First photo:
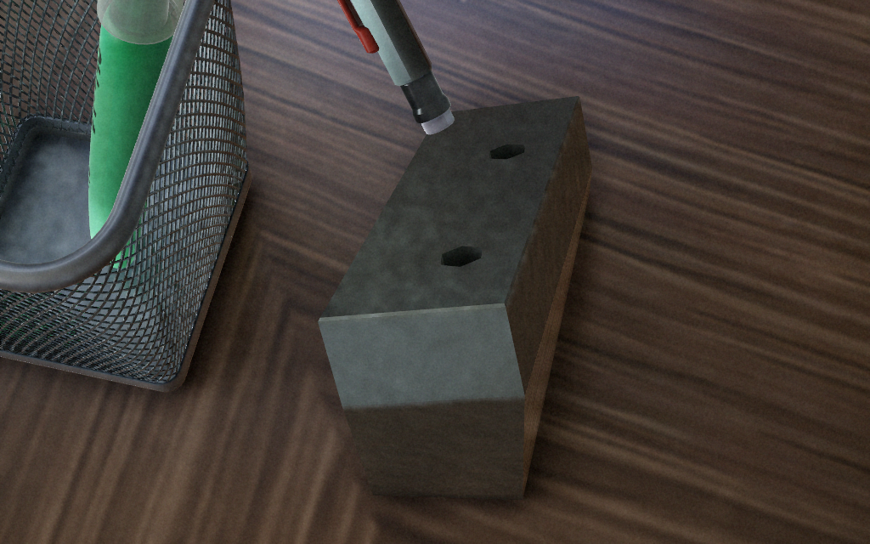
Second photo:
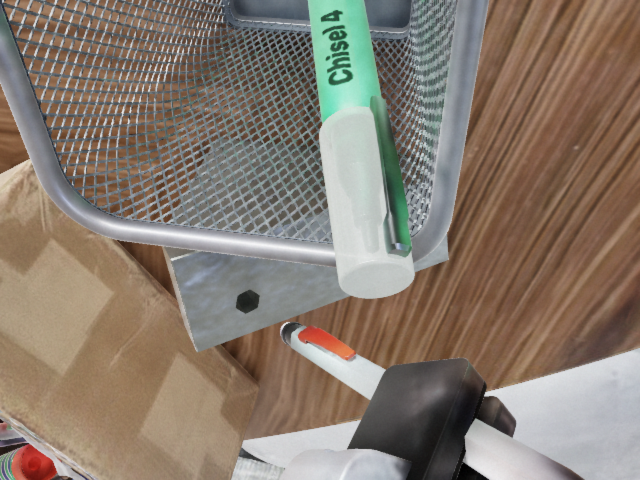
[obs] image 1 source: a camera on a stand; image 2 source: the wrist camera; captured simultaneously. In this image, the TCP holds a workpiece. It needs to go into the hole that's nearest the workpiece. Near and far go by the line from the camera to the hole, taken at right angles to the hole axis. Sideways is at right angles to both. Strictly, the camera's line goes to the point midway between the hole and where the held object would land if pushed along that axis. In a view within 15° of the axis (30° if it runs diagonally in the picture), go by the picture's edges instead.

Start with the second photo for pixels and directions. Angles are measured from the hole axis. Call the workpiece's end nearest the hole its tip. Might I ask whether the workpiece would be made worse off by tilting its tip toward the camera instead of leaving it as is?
No
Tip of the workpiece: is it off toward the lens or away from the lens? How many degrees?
Away from the lens, 14.1°
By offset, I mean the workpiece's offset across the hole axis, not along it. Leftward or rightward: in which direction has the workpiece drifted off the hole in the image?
Rightward
